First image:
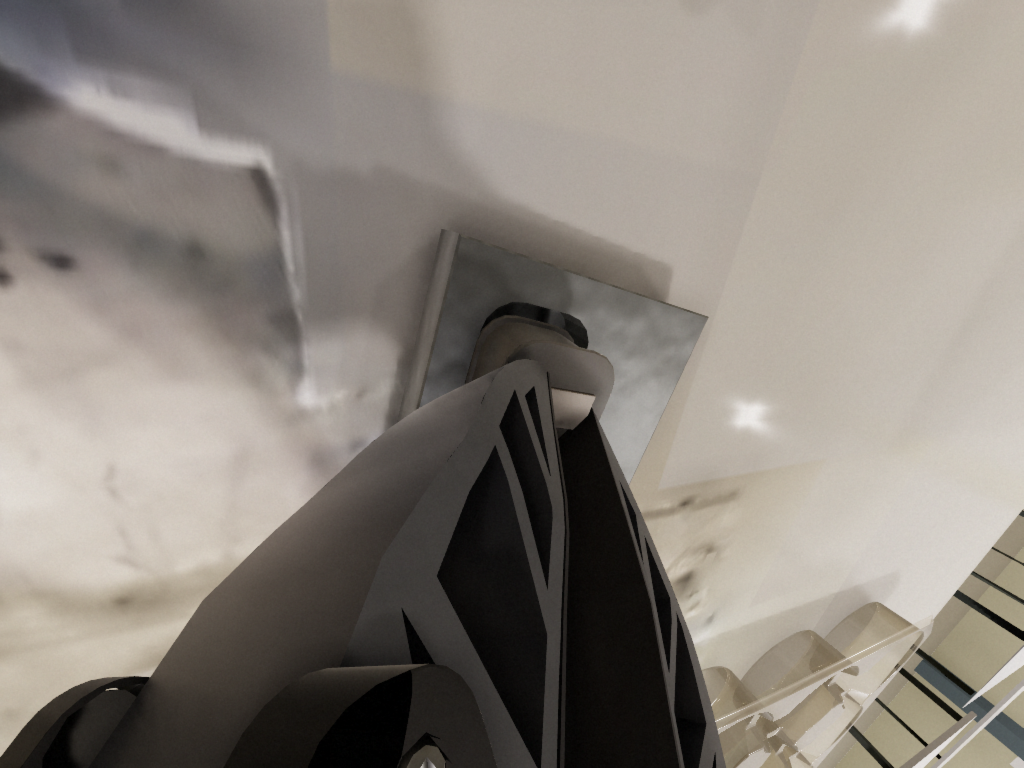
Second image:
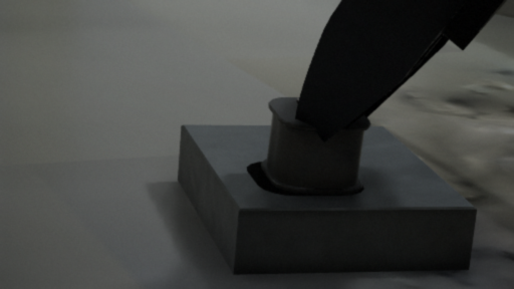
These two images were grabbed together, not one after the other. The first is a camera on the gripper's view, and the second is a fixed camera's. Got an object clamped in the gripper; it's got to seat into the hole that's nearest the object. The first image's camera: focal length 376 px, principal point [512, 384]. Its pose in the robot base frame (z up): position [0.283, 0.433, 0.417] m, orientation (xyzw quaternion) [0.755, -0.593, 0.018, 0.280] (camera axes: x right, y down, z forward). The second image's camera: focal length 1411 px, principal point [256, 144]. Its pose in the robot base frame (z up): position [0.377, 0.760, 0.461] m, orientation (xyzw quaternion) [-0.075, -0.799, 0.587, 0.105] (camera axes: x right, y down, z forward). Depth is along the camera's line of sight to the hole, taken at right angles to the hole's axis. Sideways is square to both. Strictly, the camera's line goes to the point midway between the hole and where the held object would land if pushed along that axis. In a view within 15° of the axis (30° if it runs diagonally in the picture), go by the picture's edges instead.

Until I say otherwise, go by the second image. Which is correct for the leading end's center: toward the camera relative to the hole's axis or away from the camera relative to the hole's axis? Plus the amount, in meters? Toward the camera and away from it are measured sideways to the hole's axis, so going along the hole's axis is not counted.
toward, 0.002 m
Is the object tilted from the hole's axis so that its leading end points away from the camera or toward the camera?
away
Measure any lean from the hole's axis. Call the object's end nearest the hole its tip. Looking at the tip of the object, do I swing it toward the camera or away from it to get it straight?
Toward
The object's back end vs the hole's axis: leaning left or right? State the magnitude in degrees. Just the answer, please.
right, 2°
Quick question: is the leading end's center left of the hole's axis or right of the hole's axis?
right
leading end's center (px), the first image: [520, 370]
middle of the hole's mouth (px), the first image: [529, 367]
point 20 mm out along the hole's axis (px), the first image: [565, 400]
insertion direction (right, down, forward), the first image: [-0.36, -0.40, 0.84]
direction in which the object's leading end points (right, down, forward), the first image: [-0.32, -0.41, 0.86]
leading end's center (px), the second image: [310, 177]
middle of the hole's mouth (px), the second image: [304, 177]
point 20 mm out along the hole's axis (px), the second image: [310, 112]
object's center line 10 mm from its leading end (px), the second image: [315, 144]
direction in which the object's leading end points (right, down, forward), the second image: [-0.11, 0.94, 0.32]
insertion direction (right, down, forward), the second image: [-0.08, 0.95, 0.29]
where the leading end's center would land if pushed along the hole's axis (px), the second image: [310, 181]
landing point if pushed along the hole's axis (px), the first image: [518, 368]
